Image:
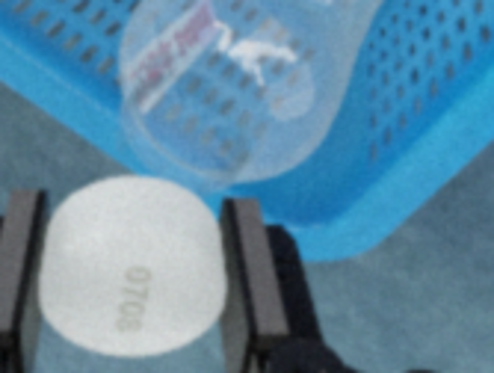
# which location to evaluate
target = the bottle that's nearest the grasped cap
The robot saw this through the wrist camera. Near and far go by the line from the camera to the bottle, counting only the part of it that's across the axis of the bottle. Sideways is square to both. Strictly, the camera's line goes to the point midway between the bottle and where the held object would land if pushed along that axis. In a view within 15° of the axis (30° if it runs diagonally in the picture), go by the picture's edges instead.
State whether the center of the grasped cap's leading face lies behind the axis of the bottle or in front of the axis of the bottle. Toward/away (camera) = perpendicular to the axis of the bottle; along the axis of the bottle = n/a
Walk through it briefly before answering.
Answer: Leading end at (134, 240), bottle at (174, 148)
Gap along the axis ≈ 20.4 mm
Pushed straight on, it lands at (171, 185)
Its miss has a component of 32.2 px away from the viewer
Scale that way ≈ 3.34 px/mm
Offset = 32.2 / 3.34 = 9.6 mm
Answer: Behind
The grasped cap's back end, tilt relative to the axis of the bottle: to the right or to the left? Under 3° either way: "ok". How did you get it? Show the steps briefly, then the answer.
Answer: Leading end at (134, 240)
10 mm back along its center line: (133, 275)
If it were straight, that would be at (112, 271)
The difference has a component of 19.3 px to the right
At about 5.07 px/mm, that's 19.3 / 5.07 = 3.8 mm
Its back end leans asin(3.8 / 10) = 22° that way, so its leading end points to the left
Answer: Right
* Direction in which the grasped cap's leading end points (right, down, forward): [-0.07, -0.60, 0.80]
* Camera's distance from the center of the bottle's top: 15.6 cm
